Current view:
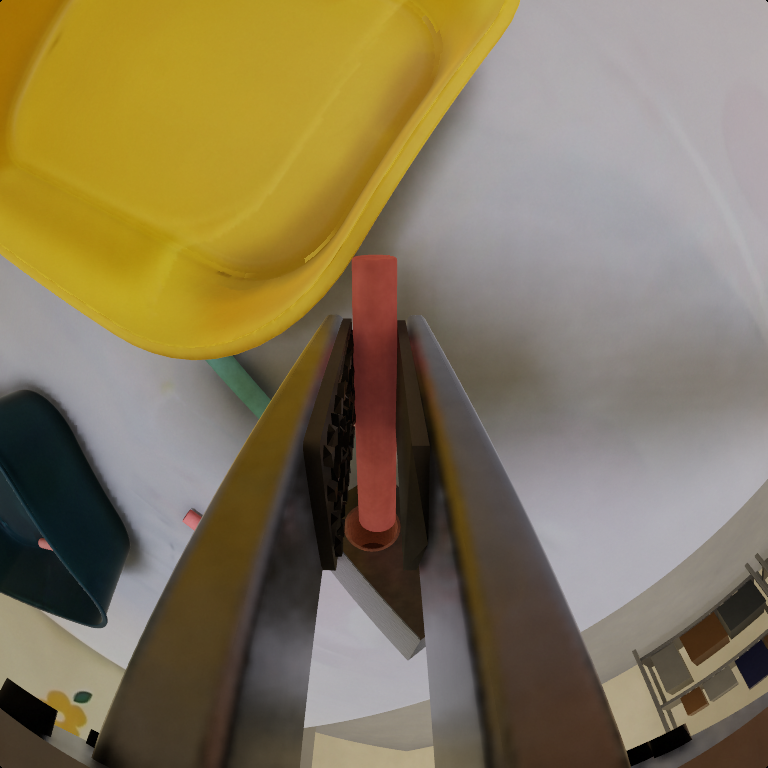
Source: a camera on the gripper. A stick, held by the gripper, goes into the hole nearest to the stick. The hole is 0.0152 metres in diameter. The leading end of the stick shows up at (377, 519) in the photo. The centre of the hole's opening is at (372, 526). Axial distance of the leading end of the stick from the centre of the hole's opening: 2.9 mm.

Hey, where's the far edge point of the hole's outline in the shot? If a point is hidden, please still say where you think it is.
(372, 504)
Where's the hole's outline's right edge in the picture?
(397, 525)
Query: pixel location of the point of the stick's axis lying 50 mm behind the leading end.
(375, 361)
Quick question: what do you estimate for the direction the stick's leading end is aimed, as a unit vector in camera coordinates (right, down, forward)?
[0.00, 0.90, 0.44]
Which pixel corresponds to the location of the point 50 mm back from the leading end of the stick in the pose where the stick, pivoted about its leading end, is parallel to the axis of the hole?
(377, 393)
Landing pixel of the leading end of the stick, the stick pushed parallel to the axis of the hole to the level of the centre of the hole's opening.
(377, 523)
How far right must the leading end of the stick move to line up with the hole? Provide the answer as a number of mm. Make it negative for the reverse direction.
-2
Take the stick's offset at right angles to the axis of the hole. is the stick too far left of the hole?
no
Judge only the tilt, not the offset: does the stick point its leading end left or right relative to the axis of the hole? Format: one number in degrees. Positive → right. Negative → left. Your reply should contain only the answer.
0
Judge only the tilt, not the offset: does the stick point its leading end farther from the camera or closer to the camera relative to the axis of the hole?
Closer
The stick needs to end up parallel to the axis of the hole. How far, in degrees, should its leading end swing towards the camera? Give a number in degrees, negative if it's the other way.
-14
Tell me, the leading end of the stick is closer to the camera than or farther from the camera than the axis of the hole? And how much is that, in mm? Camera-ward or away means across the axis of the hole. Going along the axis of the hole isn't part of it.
Farther, 1 mm
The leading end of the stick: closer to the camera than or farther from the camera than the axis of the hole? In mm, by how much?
Farther, 1 mm
